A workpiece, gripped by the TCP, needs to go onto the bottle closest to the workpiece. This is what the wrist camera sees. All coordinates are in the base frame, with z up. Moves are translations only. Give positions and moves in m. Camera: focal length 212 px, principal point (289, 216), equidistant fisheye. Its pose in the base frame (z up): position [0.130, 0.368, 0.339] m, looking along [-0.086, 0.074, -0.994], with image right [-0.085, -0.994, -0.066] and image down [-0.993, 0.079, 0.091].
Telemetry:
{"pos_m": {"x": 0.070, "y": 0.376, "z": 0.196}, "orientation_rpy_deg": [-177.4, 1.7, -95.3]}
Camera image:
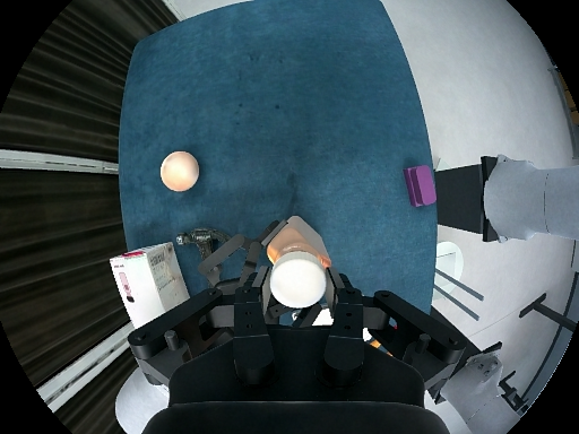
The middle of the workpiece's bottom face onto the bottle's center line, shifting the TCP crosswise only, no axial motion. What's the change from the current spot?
{"x": 0.000, "y": 0.000, "z": 0.000}
